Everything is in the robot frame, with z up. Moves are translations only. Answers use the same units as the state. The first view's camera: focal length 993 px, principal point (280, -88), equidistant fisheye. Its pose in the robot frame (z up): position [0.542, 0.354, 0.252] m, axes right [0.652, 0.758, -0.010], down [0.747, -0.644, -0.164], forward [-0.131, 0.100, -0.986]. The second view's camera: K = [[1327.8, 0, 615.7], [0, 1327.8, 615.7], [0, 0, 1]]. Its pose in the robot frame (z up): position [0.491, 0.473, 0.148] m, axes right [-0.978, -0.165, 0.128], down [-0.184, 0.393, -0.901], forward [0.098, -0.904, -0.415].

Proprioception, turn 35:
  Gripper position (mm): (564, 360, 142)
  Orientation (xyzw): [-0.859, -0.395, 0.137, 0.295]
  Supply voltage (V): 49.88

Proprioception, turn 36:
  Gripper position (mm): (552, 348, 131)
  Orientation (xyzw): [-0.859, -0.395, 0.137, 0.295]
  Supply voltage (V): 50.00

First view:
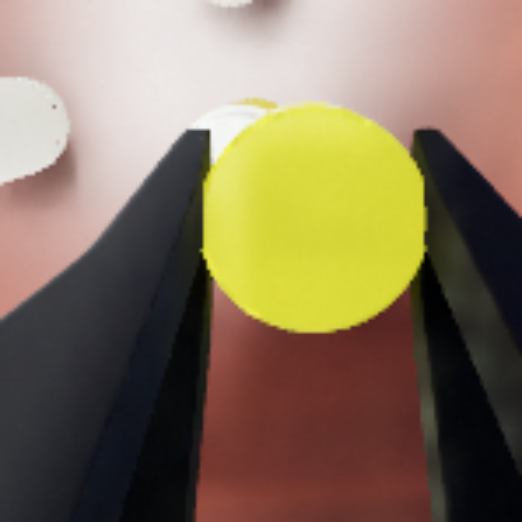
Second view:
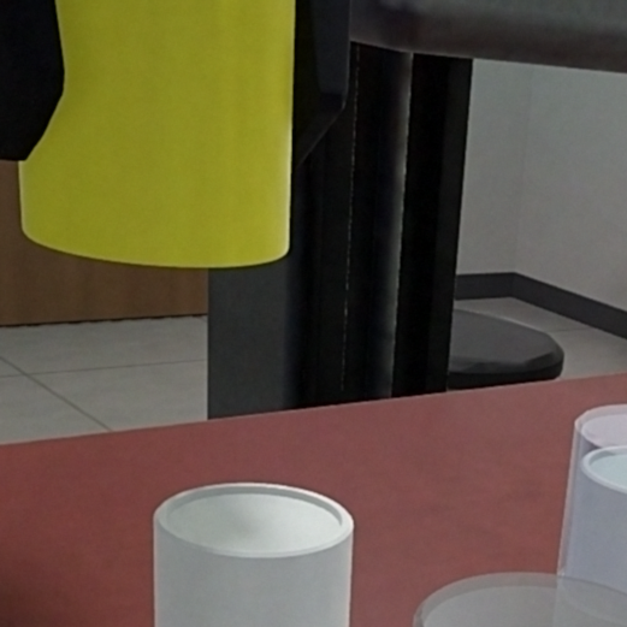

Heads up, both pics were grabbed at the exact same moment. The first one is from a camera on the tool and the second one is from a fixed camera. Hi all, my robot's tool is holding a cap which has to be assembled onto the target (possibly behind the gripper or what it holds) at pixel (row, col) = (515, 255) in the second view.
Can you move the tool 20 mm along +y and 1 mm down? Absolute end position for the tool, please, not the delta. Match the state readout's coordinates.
(552, 368, 130)
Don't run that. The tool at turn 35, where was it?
(564, 360, 142)
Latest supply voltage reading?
50.00 V
